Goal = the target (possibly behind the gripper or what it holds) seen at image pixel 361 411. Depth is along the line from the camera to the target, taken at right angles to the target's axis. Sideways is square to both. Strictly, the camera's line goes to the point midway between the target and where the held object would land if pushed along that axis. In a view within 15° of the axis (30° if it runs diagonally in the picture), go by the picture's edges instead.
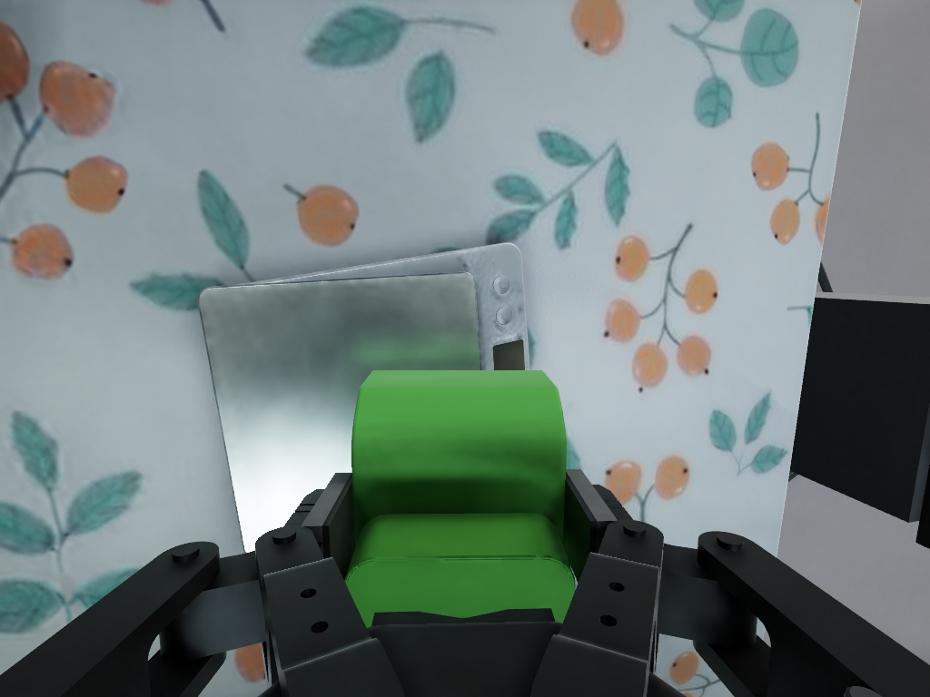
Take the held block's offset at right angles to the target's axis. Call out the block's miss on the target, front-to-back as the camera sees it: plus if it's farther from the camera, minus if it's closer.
+26.6 mm
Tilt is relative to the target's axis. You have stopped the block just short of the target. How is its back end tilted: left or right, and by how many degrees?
Left, 13°
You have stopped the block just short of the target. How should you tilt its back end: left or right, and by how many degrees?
Right, 13°
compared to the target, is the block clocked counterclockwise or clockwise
clockwise
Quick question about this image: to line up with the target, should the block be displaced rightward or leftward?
It should be displaced leftward.
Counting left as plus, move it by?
25.2 mm
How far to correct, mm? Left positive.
25.2 mm
